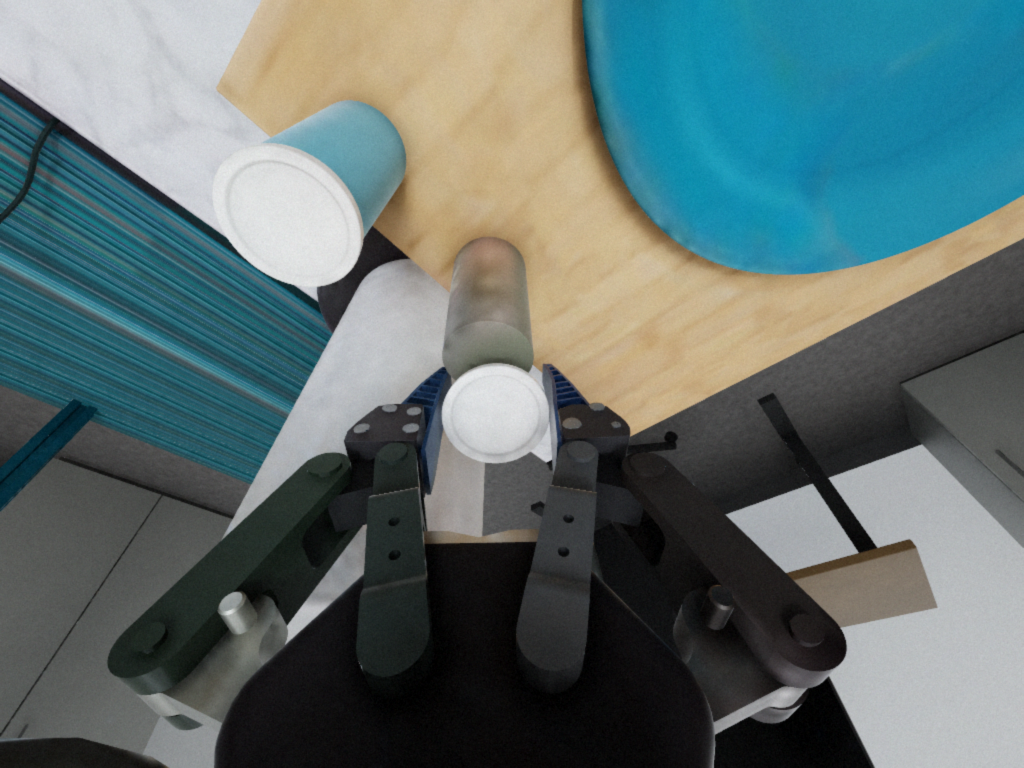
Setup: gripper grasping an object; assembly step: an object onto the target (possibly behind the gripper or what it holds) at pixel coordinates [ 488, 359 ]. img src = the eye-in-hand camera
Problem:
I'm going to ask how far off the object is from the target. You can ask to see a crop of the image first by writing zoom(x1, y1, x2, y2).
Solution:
zoom(370, 280, 570, 480)
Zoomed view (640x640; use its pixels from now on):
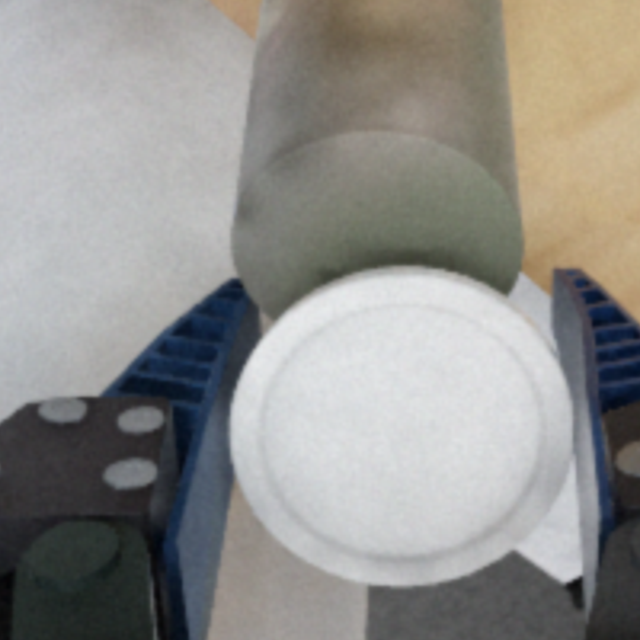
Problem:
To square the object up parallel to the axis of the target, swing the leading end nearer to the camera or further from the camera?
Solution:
Nearer
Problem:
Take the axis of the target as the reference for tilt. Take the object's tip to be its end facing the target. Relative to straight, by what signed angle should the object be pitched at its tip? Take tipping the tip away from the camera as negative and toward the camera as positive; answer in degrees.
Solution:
+22°
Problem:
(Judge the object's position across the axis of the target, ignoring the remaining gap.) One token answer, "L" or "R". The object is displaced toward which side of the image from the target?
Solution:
R
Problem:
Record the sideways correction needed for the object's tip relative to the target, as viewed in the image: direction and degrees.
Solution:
Left, 2°
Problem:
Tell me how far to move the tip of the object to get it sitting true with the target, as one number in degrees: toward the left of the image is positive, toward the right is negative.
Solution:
2°
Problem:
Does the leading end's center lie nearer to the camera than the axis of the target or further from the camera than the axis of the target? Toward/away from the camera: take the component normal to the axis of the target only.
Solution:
Further
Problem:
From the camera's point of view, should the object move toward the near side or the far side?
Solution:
Toward the near side.
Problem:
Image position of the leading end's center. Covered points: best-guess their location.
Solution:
(404, 422)
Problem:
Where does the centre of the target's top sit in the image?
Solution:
(378, 254)
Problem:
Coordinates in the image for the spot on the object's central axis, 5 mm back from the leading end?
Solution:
(403, 440)
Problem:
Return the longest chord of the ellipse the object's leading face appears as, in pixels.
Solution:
334 px
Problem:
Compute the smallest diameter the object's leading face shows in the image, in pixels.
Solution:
301 px
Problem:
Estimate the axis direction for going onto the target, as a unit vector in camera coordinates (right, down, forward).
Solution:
[-0.03, -0.69, 0.73]
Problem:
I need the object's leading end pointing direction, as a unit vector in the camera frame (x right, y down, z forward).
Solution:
[-0.02, -0.37, 0.93]
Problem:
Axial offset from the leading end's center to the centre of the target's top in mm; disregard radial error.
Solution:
20.8 mm
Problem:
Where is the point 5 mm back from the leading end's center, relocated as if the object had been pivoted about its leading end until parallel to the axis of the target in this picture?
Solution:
(404, 452)
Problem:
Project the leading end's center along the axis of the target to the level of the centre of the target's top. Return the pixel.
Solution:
(403, 310)
